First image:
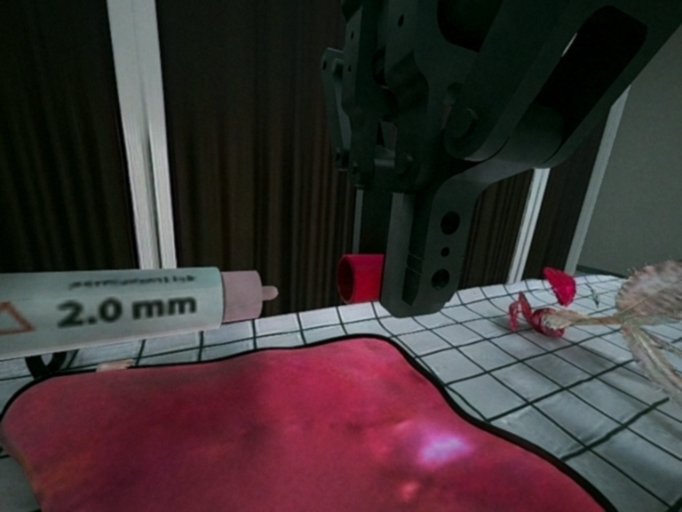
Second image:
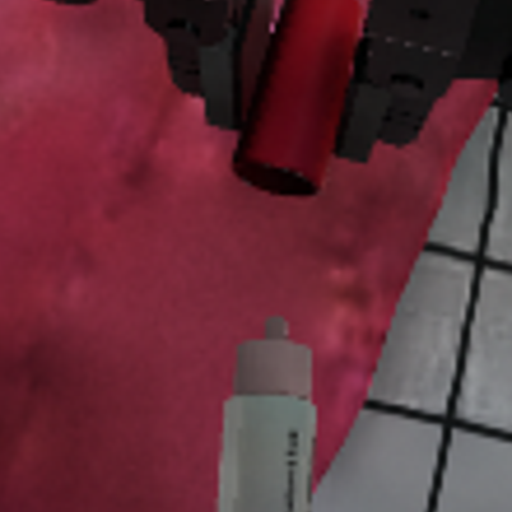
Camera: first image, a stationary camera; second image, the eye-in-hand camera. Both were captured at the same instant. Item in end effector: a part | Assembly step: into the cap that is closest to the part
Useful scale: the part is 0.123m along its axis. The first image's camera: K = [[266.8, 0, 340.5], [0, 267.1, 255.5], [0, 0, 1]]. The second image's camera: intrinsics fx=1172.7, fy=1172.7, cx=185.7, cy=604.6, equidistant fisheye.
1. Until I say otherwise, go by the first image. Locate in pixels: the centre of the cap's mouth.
(345, 279)
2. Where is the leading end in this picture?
(277, 292)
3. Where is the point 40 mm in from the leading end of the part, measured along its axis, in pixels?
(82, 309)
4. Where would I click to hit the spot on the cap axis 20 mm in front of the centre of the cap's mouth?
(284, 284)
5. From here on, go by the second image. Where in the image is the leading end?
(276, 314)
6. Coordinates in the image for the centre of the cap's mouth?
(276, 180)
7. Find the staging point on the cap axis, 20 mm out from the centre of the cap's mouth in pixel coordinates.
(247, 289)
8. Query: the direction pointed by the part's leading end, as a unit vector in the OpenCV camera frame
[0.07, -1.00, 0.04]
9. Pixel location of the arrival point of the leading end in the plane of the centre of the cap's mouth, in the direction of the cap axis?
(309, 188)
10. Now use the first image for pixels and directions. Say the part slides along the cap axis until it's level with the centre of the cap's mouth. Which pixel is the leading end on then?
(352, 285)
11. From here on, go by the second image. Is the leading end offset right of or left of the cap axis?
Right
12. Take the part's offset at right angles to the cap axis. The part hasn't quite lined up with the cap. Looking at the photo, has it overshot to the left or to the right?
It has overshot to the right.
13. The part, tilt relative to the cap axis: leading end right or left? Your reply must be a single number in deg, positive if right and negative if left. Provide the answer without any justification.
-10.6
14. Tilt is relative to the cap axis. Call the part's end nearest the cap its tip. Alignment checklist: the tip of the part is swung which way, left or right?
left
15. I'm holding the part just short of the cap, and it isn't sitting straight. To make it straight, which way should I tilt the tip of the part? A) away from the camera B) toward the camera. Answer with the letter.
B
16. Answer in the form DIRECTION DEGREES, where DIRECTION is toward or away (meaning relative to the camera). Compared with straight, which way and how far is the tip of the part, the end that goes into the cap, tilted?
away 4.9
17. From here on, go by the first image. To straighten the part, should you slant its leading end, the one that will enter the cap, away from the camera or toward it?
toward
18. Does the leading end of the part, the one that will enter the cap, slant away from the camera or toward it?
away
